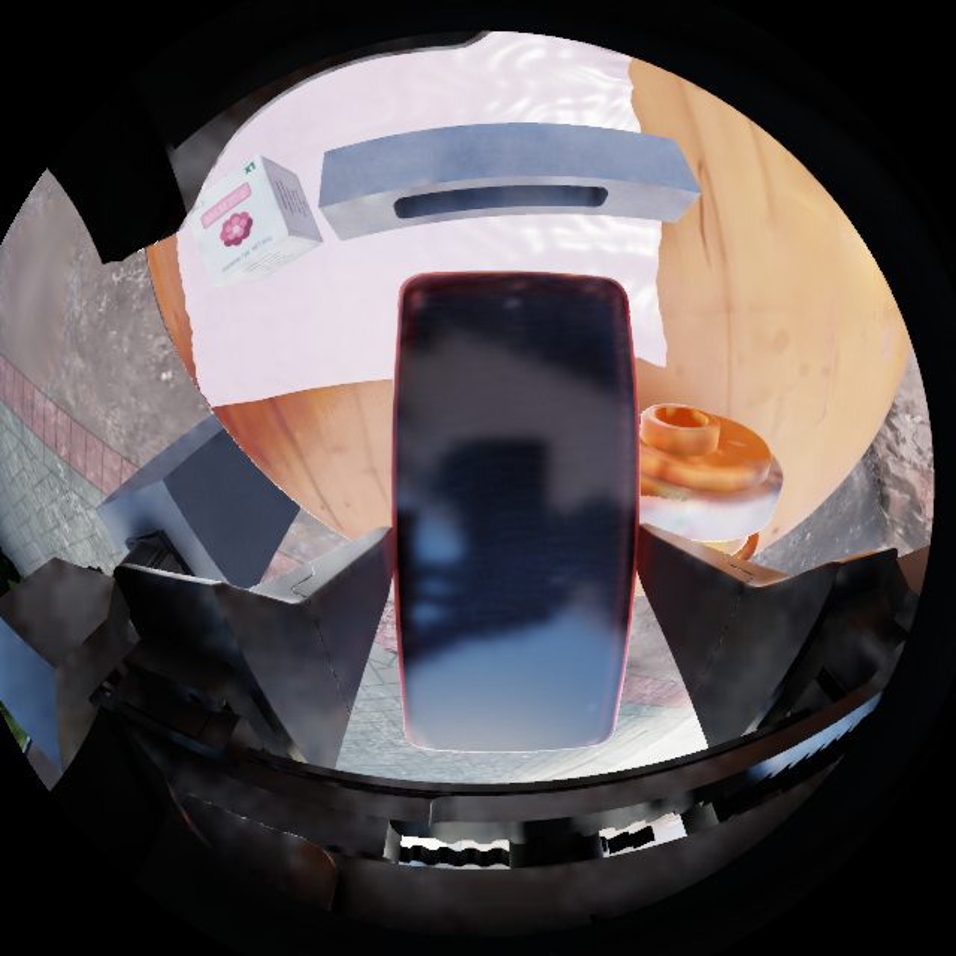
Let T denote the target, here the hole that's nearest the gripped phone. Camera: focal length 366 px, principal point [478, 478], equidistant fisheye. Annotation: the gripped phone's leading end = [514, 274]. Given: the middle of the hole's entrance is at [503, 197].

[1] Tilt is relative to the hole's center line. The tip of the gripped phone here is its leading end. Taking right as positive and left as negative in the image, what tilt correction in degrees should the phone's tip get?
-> -7°
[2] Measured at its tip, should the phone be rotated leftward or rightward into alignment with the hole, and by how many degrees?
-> Leftward, 7°
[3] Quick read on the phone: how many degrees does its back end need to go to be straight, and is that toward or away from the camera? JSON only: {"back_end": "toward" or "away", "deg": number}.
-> {"back_end": "away", "deg": 4}
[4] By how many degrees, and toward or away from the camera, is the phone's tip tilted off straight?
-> 4 degrees, away from the camera.
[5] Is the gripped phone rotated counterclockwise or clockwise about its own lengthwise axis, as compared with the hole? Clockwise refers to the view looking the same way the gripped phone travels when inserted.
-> counterclockwise
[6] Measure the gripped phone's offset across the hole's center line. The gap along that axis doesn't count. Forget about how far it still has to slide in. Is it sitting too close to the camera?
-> No
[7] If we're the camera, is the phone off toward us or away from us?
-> away from us
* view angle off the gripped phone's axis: 58°
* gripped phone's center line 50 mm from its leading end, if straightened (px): [536, 415]
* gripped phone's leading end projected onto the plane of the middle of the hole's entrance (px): [501, 205]
